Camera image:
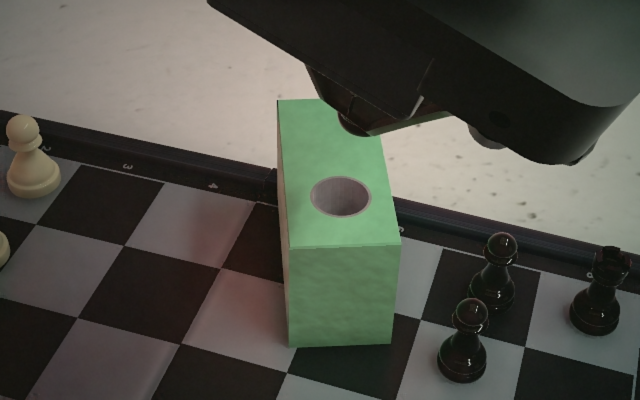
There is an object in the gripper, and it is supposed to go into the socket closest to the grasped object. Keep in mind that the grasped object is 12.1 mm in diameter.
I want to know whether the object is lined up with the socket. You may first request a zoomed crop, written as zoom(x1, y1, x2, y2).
zoom(240, 70, 470, 300)
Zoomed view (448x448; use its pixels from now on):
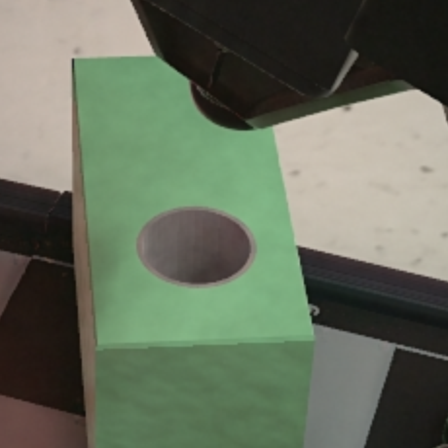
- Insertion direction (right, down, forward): [-0.02, 0.73, 0.68]
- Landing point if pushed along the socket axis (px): (232, 264)
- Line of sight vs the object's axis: 37°
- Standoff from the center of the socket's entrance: 26.9 mm

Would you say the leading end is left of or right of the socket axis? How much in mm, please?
4.5 mm right

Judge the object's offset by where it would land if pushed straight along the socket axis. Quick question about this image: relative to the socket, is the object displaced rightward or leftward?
It's displaced rightward.

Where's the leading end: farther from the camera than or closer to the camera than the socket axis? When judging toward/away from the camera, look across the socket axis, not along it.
Closer

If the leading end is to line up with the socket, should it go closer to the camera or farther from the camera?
Farther

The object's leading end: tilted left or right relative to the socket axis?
Right

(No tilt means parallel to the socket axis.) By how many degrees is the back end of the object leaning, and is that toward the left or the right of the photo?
3°, toward the left.

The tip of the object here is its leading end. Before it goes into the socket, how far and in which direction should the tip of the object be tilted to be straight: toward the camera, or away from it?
15° toward the camera

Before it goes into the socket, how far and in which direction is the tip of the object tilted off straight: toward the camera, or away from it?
15° away from the camera
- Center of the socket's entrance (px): (196, 246)
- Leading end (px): (244, 88)
